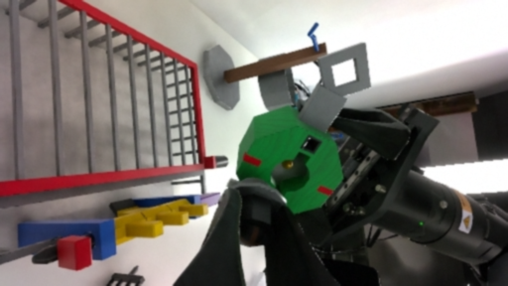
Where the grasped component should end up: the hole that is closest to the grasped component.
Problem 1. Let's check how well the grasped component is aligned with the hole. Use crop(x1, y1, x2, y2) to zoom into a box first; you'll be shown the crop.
crop(180, 110, 350, 280)
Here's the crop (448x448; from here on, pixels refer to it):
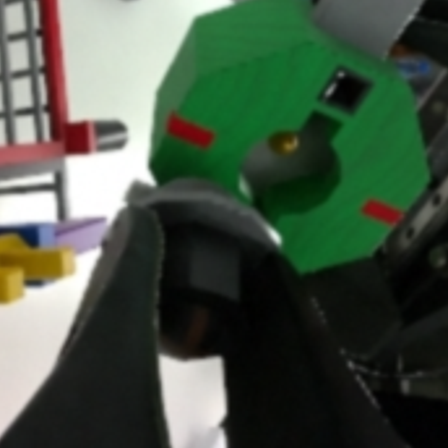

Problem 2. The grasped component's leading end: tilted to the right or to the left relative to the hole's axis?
Right

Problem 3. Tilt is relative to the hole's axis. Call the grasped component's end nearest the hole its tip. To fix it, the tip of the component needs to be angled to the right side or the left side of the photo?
It needs to be angled to the left side.

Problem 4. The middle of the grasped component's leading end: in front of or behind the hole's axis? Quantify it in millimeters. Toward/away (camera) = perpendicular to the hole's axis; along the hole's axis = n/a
Behind, 2.8 mm

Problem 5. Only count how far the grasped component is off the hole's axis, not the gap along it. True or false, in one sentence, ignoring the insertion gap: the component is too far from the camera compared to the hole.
True, it is too far from the camera.

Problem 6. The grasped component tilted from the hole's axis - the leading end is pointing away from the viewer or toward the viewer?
Toward

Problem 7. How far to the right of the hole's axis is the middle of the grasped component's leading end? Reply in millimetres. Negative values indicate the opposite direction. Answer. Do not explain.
-24.8

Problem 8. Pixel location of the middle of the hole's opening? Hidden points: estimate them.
(290, 173)

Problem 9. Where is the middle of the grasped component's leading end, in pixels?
(194, 207)

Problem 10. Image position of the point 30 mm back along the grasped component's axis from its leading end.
(186, 317)

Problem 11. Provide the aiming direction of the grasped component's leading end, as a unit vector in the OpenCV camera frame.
[0.05, -0.61, 0.79]

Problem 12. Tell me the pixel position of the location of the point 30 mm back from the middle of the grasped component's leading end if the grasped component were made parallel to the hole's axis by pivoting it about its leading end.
(194, 301)

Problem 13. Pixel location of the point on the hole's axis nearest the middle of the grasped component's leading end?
(294, 187)

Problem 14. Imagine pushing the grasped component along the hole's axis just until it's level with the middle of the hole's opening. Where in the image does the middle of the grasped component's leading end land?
(194, 193)

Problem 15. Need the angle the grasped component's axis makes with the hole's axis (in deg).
11°
